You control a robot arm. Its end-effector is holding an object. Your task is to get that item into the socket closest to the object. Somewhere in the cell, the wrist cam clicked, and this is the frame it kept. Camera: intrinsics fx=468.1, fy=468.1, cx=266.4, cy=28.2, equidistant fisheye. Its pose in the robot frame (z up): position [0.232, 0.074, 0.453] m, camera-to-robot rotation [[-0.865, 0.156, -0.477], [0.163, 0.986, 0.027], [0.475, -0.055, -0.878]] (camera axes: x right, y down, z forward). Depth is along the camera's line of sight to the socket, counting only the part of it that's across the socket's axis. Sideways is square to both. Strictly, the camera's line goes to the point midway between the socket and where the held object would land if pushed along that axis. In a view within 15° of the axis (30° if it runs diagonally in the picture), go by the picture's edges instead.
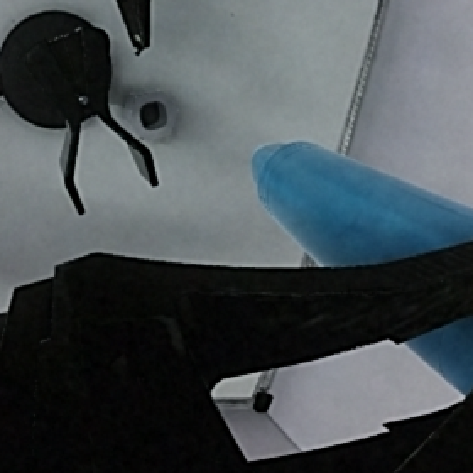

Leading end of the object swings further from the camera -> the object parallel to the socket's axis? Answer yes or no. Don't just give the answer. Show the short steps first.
If it were straight, the object would be seen about 31° from end-on
It's seen about 23° from end-on
Its back end leans 31 - 23 = 8° nearer to the camera, so its leading end points further from the camera
So: no
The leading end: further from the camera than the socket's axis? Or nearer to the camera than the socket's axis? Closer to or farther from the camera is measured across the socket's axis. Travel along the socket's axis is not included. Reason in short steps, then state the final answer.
Leading end at [267, 161], socket at [153, 116]
Gap along the axis ≈ 239.2 mm
Pushed straight in, it lands at [142, 107]
Its miss has a component of 13.2 px nearer to the camera
Scale that way ≈ 1.05 px/mm
Offset = 13.2 / 1.05 = 12.6 mm
So: nearer
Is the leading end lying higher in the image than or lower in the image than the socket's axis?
higher
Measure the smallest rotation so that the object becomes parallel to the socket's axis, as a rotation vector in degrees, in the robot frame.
[-1, -10, 0]
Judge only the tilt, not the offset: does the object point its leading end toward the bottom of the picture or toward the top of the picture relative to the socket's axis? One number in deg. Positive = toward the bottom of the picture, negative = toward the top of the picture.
-5
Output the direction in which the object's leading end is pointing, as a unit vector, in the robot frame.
[-0.17, 0.01, -0.98]
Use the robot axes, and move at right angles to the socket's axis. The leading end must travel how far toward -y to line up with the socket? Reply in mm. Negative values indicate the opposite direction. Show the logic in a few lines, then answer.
Move toward the bottom of the picture ≈ 2.6 mm, along [0.60, 0.80, 0.00]
Move further from the camera ≈ 12.6 mm, along [-0.80, 0.60, 0.00]
y: 2.6 × 0.8 + 12.6 × 0.6 = 9.6 mm
So: -9.6
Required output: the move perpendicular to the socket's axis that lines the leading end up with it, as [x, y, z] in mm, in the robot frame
[-8.6, 9.6, 0.0]
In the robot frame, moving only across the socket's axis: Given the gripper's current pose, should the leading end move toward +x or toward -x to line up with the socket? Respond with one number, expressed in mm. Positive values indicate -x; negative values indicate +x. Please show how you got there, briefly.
Move toward the bottom of the picture ≈ 2.6 mm, along [0.60, 0.80, 0.00]
Move further from the camera ≈ 12.6 mm, along [-0.80, 0.60, 0.00]
x: 2.6 × 0.6 + 12.6 × -0.8 = -8.5 mm
So: 8.5
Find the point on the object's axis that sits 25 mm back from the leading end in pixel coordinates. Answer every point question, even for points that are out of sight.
[287, 175]
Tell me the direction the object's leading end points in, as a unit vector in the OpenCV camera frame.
[-0.32, 0.04, 0.95]
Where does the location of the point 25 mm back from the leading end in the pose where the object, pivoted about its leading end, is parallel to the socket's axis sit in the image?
[297, 173]
